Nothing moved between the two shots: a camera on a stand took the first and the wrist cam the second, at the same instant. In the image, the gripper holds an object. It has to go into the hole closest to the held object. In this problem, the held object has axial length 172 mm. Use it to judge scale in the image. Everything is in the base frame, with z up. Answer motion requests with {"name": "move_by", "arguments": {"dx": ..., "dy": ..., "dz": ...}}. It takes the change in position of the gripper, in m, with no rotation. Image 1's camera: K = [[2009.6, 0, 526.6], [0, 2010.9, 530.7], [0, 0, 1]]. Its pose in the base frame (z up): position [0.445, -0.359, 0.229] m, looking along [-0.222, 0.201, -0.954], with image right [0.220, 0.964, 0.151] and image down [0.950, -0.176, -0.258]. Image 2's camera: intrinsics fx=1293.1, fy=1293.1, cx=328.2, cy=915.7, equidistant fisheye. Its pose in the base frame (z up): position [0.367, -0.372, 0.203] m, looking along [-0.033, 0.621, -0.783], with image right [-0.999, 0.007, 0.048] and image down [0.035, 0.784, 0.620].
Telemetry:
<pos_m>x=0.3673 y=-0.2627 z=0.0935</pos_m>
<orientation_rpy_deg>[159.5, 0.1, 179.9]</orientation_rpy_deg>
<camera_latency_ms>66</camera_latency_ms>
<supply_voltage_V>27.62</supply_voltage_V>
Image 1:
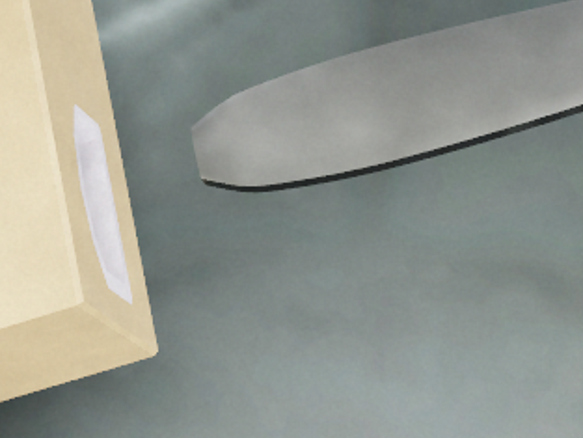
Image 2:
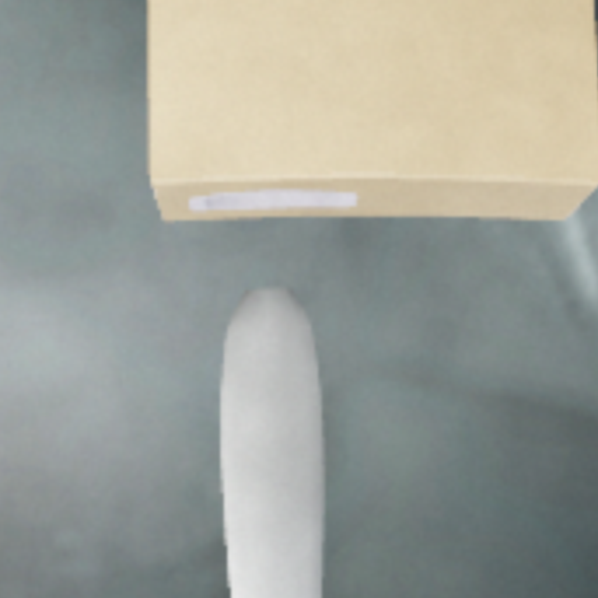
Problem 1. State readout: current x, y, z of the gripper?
x=0.3673 y=-0.2627 z=0.0935
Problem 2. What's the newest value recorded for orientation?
[159.5, 0.1, 179.9]
